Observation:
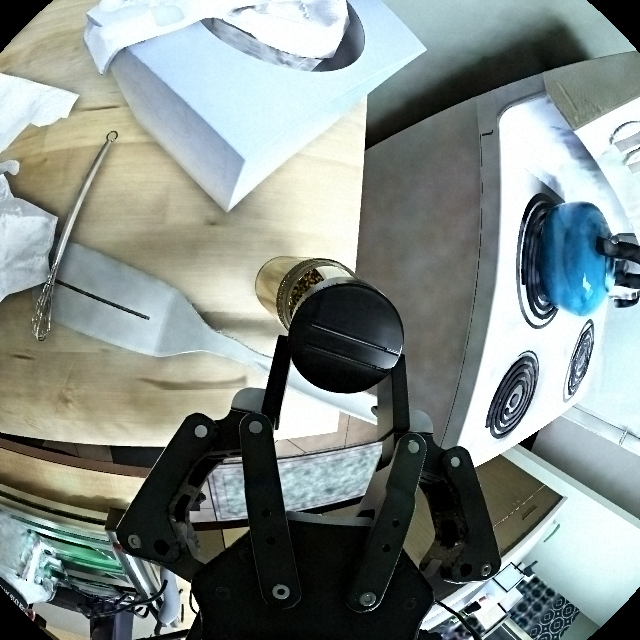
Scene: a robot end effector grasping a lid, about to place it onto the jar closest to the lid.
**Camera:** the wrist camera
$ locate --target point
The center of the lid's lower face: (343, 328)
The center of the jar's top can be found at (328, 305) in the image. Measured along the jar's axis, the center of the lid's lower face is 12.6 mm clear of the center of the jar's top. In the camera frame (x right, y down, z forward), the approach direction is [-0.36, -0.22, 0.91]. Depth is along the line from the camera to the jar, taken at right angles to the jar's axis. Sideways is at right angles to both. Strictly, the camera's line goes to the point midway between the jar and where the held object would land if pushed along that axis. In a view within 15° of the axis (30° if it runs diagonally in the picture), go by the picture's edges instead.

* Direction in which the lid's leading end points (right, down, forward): [-0.01, -0.27, 0.96]
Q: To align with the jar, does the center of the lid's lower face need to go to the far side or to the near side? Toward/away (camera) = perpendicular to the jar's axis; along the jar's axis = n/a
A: Near side
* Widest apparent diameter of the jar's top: 87 px
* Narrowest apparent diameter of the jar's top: 79 px
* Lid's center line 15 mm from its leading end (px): (346, 338)
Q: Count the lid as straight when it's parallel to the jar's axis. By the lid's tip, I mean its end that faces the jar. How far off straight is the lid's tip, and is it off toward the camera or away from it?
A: 17°, away from the camera
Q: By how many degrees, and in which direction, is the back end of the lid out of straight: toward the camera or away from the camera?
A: 17°, toward the camera
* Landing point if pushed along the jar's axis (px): (332, 322)
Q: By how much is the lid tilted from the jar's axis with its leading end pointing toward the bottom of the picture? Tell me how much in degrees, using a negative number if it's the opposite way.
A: -12
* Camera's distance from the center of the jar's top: 14.5 cm
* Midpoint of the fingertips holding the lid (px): (339, 352)
